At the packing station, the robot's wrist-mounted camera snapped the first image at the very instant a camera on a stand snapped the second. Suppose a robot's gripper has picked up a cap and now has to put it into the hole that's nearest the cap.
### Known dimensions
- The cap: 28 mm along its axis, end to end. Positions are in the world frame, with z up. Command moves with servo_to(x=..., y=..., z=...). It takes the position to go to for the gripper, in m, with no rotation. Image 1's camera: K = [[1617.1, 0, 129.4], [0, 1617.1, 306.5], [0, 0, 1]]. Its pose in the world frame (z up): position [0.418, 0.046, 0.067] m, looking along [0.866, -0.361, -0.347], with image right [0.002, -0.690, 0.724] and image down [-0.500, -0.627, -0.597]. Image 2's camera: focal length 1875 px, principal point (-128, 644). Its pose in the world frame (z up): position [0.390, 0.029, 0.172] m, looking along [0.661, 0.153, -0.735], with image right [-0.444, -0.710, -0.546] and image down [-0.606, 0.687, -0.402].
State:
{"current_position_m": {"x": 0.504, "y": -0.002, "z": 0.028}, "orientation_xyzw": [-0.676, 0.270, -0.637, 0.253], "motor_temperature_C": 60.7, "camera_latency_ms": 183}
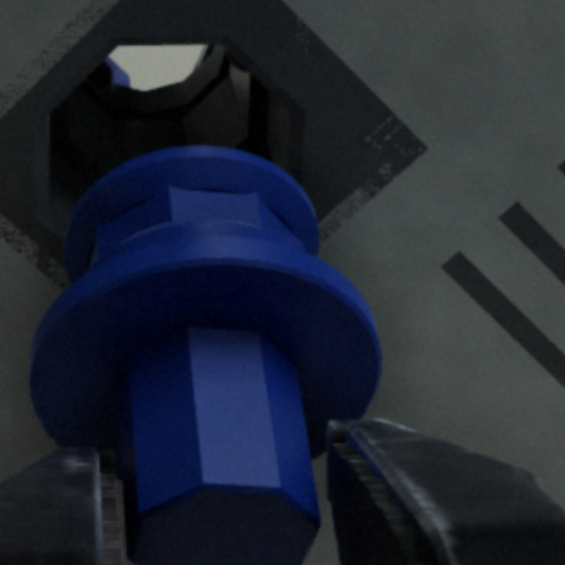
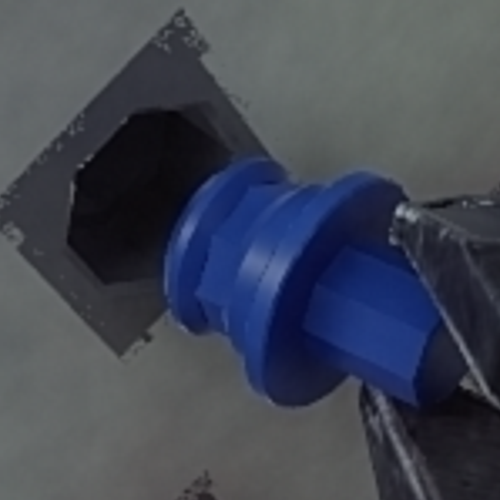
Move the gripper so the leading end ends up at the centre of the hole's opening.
servo_to(x=0.515, y=-0.001, z=0.027)

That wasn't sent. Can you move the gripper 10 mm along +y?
servo_to(x=0.504, y=0.008, z=0.028)
